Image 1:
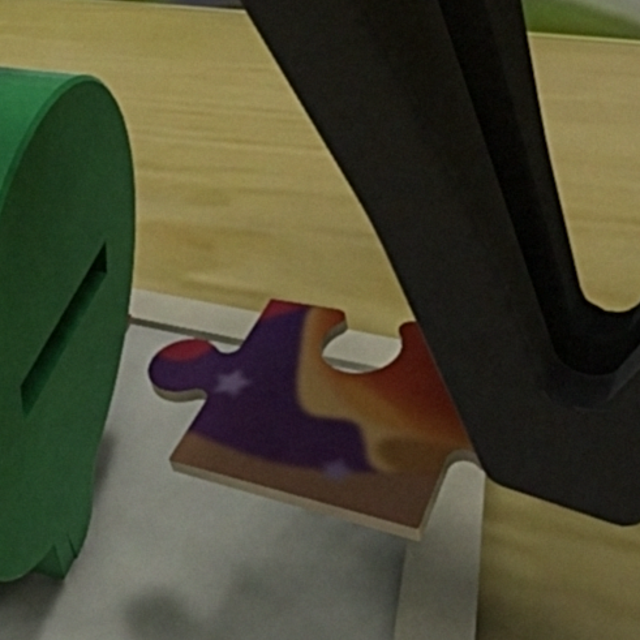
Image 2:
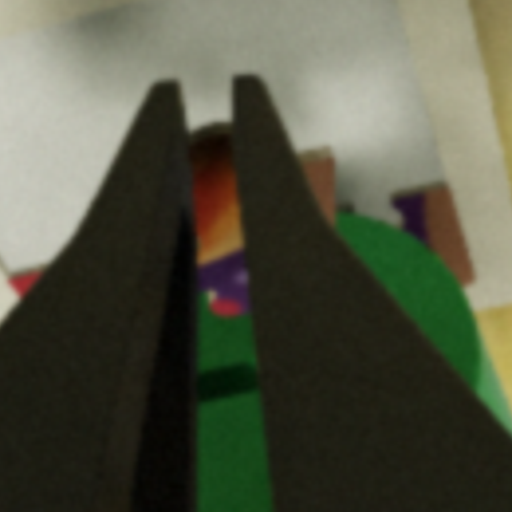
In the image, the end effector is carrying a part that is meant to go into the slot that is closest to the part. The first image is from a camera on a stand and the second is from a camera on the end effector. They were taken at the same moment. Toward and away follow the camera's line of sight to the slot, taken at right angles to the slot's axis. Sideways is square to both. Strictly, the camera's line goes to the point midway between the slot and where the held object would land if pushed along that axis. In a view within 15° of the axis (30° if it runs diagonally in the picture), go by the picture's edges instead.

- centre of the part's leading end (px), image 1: (154, 363)
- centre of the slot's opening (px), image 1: (68, 323)
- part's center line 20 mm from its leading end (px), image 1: (293, 393)
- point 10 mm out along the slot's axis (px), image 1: (141, 335)
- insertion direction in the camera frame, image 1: [-0.95, -0.12, 0.28]
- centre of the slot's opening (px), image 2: (271, 371)
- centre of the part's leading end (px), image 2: (242, 309)
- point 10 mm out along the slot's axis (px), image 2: (249, 338)
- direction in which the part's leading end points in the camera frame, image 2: [0.13, 0.54, 0.83]
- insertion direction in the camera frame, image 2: [0.39, 0.64, 0.66]
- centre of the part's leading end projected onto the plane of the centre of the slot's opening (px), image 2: (267, 348)
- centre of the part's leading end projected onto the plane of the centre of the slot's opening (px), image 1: (71, 348)

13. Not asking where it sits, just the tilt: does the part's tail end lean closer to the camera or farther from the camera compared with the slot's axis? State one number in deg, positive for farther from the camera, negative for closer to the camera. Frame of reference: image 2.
-16.4

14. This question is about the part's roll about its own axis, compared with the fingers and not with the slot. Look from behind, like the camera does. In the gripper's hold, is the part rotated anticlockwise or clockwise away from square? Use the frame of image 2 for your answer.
It's rotated anticlockwise by 9.5 degrees.

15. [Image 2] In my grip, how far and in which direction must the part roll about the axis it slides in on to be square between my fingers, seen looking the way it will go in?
9.5° clockwise

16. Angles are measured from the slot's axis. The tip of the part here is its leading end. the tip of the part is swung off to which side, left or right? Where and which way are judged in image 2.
left

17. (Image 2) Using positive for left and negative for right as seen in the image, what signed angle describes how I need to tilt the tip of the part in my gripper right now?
-9.6°

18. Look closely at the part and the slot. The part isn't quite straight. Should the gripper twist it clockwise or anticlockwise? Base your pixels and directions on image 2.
clockwise

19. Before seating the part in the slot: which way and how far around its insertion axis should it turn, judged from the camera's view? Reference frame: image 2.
clockwise 7.7°

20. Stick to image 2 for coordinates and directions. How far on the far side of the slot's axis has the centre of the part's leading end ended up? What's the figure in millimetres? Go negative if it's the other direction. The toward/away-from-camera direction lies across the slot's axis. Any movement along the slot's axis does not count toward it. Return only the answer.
4

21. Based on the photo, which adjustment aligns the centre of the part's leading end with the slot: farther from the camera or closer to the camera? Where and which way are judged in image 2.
closer

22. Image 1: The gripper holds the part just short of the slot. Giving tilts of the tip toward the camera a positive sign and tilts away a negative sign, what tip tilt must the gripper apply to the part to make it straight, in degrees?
+18.9°
